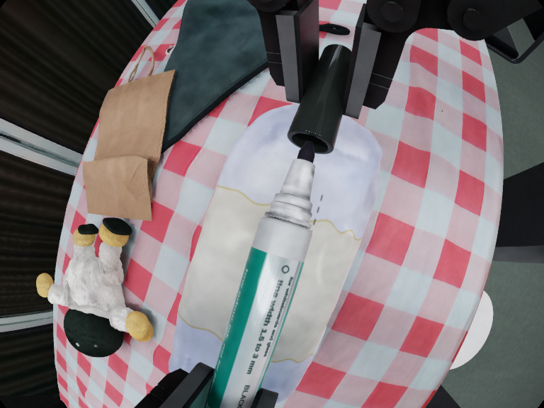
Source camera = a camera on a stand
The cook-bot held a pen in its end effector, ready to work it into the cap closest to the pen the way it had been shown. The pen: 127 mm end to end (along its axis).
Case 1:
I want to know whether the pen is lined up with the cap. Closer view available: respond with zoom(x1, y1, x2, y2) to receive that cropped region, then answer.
zoom(240, 100, 370, 230)
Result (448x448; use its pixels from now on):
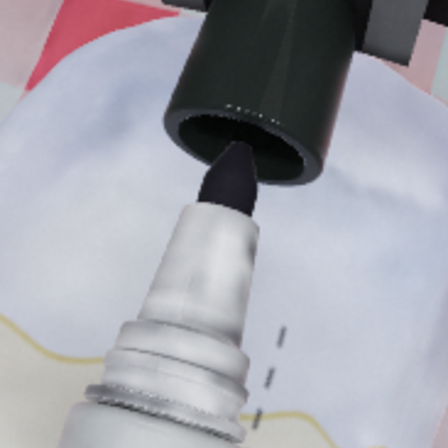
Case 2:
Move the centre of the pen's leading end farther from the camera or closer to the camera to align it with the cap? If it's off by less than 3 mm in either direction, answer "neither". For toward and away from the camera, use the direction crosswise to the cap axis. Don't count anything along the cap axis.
Farther
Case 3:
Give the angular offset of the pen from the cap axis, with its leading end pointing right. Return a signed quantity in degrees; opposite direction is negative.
-3.3
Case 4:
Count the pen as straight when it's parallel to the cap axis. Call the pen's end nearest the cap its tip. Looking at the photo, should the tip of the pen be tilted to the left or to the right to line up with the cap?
To the right.
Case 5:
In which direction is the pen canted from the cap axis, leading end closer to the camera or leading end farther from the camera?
Farther
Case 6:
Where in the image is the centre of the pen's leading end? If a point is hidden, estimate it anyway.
(241, 144)
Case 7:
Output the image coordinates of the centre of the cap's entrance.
(241, 149)
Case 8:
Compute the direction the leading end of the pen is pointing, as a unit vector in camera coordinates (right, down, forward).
[0.29, -0.95, 0.13]
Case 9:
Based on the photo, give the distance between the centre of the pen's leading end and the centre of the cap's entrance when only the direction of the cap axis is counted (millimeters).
1.5 mm
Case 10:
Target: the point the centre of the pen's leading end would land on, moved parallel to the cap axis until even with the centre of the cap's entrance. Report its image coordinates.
(246, 130)
